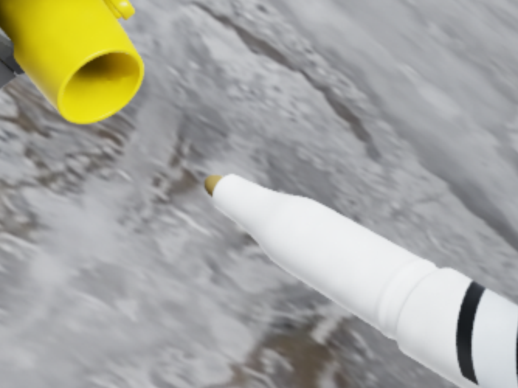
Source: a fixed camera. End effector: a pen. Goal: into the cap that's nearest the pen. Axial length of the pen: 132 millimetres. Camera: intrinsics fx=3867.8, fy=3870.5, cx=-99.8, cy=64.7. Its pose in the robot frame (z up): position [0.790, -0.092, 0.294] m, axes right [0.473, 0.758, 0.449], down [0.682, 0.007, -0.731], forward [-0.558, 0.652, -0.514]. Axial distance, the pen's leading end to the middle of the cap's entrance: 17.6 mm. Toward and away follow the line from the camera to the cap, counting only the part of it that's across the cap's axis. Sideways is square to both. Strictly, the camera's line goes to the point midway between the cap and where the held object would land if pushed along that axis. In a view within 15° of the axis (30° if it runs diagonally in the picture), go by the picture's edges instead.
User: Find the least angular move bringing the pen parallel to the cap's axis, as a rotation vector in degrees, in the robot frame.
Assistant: [2, 16, -10]
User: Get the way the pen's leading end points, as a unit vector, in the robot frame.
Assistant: [-0.94, -0.08, -0.33]
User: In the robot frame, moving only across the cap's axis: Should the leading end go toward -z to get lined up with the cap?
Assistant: Yes
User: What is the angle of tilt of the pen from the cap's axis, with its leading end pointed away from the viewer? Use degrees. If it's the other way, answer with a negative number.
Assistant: +1
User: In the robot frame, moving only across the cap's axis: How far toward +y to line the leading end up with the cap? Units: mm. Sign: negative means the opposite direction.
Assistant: -3.2
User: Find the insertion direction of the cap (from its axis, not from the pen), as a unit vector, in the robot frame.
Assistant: [-0.99, 0.09, -0.07]
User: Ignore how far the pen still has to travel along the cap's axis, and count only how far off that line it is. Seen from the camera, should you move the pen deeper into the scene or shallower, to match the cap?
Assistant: Shallower
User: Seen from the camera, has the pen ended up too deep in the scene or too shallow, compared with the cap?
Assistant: Too deep
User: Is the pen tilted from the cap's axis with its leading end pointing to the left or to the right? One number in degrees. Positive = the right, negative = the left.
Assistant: -18
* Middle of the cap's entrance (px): (101, 86)
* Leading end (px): (206, 179)
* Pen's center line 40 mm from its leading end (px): (484, 344)
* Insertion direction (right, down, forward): [-0.43, -0.63, 0.65]
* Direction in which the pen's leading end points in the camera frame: [-0.65, -0.40, 0.64]
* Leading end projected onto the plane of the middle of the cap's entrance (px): (129, 77)
